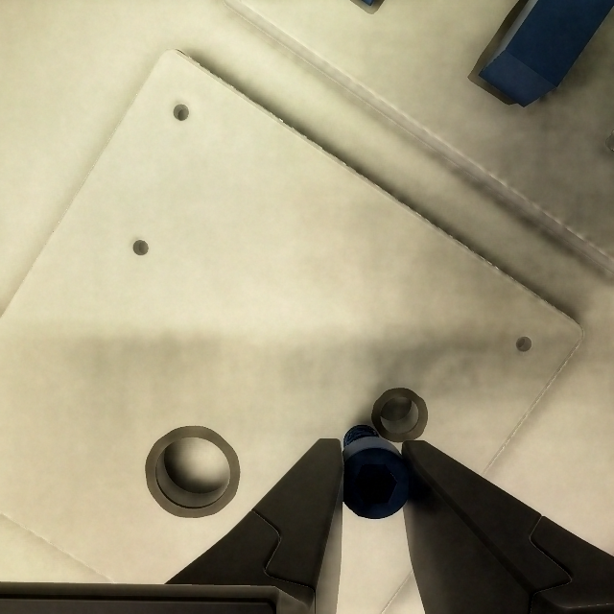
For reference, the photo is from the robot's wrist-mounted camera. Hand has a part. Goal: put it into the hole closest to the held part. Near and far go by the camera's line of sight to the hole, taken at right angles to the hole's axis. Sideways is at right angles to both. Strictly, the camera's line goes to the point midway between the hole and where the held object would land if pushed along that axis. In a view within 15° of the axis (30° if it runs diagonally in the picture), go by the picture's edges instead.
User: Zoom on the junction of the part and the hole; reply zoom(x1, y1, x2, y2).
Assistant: zoom(250, 350, 430, 530)
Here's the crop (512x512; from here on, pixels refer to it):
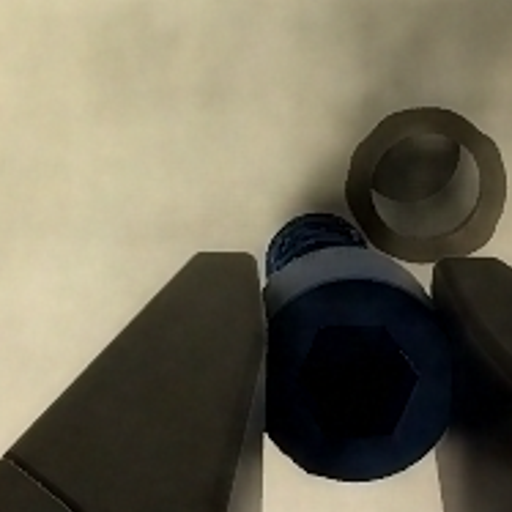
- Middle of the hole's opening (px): (426, 187)
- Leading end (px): (316, 262)
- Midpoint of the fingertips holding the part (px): (320, 331)
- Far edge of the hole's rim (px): (446, 237)
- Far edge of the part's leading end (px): (336, 311)
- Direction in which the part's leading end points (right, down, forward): [0.01, -0.02, 1.00]
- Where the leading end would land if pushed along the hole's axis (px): (314, 252)

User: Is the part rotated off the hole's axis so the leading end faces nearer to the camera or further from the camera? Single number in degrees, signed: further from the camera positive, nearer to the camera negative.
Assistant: +5

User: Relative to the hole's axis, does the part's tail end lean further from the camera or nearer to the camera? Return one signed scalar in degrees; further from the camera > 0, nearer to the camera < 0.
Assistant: -5

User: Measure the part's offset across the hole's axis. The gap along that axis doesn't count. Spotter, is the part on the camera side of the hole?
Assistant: No

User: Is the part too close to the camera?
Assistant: No.
